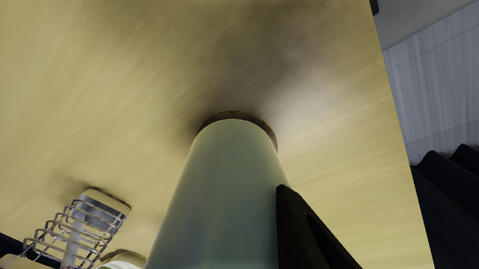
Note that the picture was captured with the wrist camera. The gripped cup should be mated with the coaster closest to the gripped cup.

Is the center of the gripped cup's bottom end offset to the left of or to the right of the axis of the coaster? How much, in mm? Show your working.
Leading end at (233, 154), coaster at (235, 150)
Gap along the axis ≈ 13.1 mm
Pushed straight on, it lands at (234, 146)
Its miss has a component of 1.5 px to the left
Scale that way ≈ 0.94 px/mm
Offset = 1.5 / 0.94 = 1.6 mm
=> left, 1.6 mm

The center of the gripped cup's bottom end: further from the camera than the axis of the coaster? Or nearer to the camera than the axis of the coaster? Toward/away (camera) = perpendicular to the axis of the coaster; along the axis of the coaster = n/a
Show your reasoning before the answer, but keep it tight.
Leading end at (233, 154), coaster at (235, 150)
Gap along the axis ≈ 13.1 mm
Pushed straight on, it lands at (234, 146)
Its miss has a component of 3.8 px nearer to the camera
Scale that way ≈ 0.75 px/mm
Offset = 3.8 / 0.75 = 5.1 mm
=> nearer
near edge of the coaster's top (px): (244, 113)
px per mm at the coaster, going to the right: 0.9
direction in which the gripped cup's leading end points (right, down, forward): [-0.04, -0.52, 0.85]
